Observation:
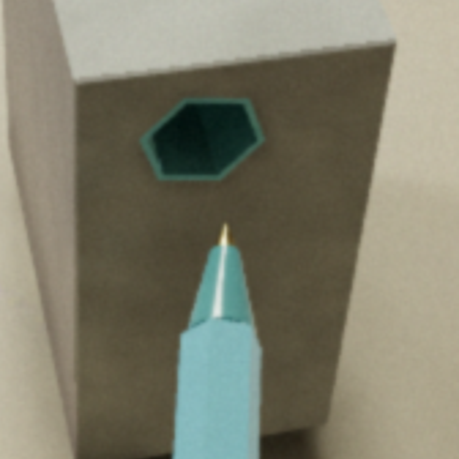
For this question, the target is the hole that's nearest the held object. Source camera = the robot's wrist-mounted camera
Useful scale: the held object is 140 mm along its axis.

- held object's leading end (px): (225, 225)
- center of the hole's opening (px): (203, 139)
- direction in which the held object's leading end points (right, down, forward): [-0.01, -0.74, 0.68]
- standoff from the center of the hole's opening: 17 mm
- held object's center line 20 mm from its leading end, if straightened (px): (276, 384)
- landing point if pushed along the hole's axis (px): (189, 112)
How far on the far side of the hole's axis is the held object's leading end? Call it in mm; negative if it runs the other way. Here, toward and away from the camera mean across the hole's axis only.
-5
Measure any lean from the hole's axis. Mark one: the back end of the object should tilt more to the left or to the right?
right
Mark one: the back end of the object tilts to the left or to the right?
left
